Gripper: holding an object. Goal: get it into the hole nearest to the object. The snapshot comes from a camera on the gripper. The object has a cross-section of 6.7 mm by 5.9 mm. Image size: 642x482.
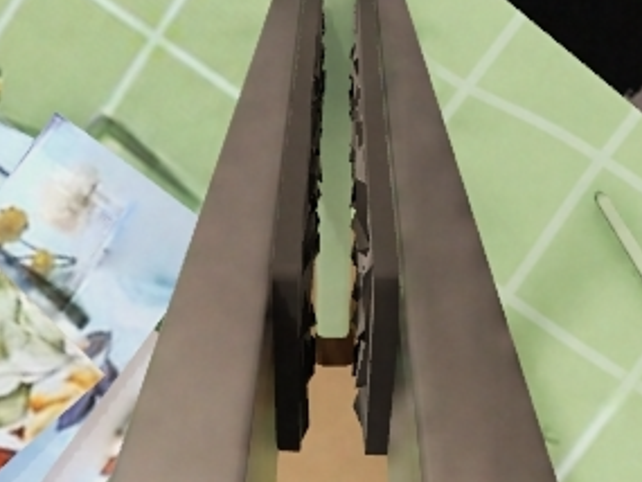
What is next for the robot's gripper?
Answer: Swing the object's tail end 5° to the left, pivoting on its leading end. Move the object 2.6 mm nearer to the camera. Then guide it straight in.
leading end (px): (332, 325)
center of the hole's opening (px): (334, 346)
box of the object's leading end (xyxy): [315, 311, 349, 341]
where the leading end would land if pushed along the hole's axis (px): (333, 333)
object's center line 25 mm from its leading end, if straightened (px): (321, 248)
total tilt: 6°
